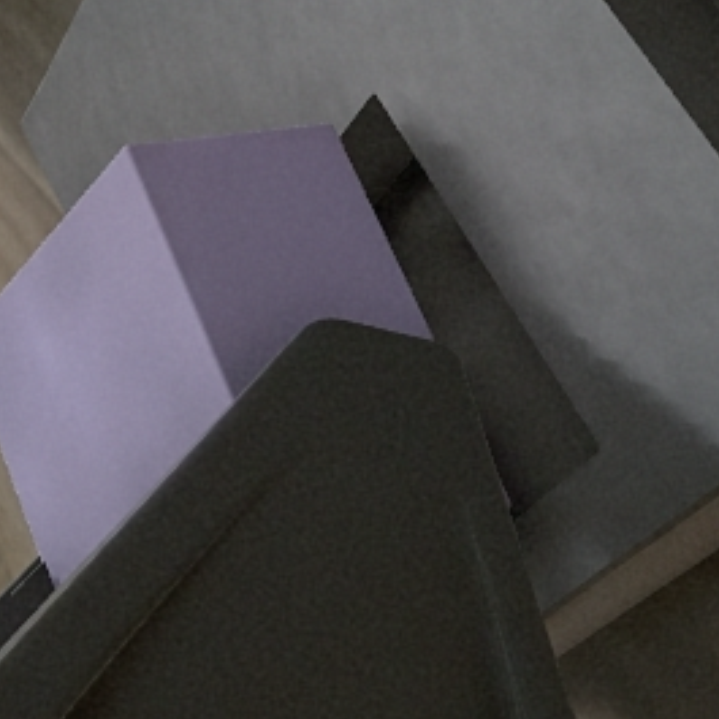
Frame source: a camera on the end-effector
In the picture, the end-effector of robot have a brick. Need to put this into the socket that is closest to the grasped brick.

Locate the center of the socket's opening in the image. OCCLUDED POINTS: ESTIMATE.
[370, 376]
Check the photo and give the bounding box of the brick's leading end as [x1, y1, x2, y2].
[146, 120, 515, 631]
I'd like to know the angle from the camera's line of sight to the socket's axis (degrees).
49
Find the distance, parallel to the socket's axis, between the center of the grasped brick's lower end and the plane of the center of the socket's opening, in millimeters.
4.1 mm
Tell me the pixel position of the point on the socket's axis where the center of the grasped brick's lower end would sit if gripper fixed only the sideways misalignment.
[332, 385]
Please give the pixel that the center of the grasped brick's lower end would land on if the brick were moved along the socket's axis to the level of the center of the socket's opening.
[343, 381]
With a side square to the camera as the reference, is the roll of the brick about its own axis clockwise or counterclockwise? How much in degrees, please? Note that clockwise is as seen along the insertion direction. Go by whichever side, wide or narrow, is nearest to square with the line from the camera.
15° counterclockwise
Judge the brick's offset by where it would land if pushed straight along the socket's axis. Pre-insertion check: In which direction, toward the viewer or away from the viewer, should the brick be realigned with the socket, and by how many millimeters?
Toward the viewer, 3.5 mm
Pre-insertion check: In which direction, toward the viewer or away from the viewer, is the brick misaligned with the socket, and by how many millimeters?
Away from the viewer, 3.5 mm
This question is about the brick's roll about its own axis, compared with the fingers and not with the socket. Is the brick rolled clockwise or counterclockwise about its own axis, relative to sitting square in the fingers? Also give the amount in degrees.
1° clockwise
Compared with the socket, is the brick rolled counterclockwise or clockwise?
Clockwise
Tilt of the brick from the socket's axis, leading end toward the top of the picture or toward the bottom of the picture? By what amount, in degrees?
0°
